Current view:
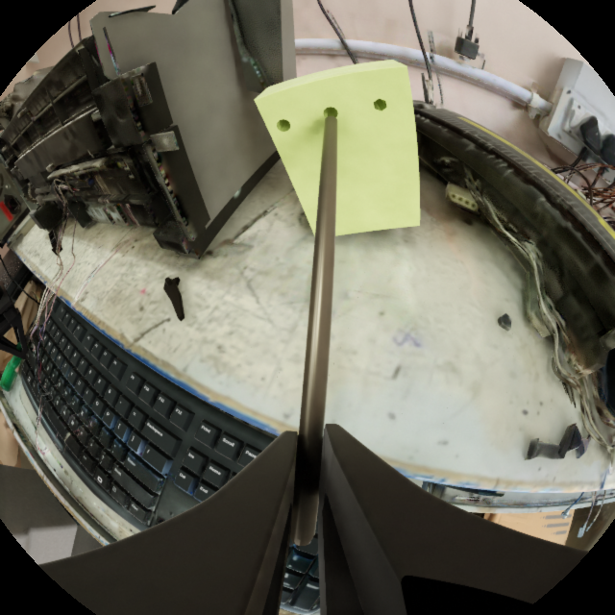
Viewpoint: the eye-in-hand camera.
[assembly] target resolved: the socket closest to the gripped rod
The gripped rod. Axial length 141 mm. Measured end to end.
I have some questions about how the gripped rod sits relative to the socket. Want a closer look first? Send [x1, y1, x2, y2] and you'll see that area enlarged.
[280, 70, 380, 170]
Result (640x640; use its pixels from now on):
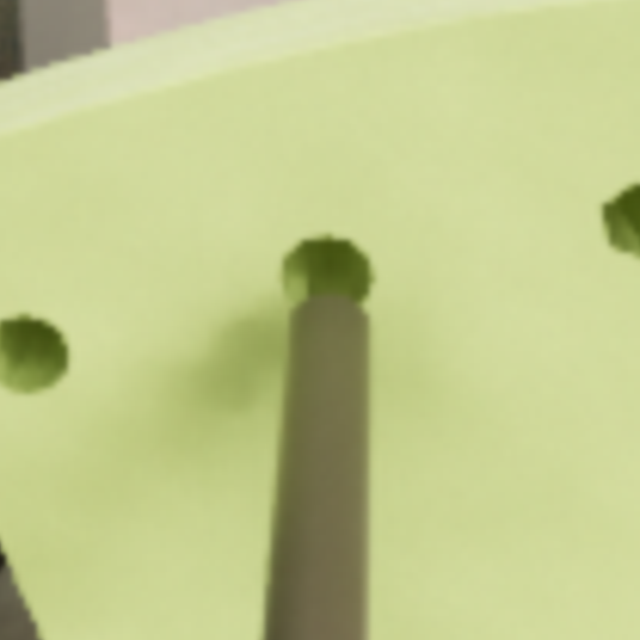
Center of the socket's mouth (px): [326, 276]
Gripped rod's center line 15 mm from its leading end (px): [323, 447]
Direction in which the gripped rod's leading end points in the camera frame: [0.08, -0.95, 0.30]
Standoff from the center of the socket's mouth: 5 mm
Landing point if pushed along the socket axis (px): [329, 304]
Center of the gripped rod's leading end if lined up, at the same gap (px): [326, 298]

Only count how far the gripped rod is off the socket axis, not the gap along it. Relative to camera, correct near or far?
Near

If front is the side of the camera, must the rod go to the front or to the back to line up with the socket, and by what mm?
To the front, 2 mm.

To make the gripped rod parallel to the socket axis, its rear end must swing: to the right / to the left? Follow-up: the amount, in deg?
0°

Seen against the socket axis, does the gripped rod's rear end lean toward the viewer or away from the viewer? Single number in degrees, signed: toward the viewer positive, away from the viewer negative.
-12

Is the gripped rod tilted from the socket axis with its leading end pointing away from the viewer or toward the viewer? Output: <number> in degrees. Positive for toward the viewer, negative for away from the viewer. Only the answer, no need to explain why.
12
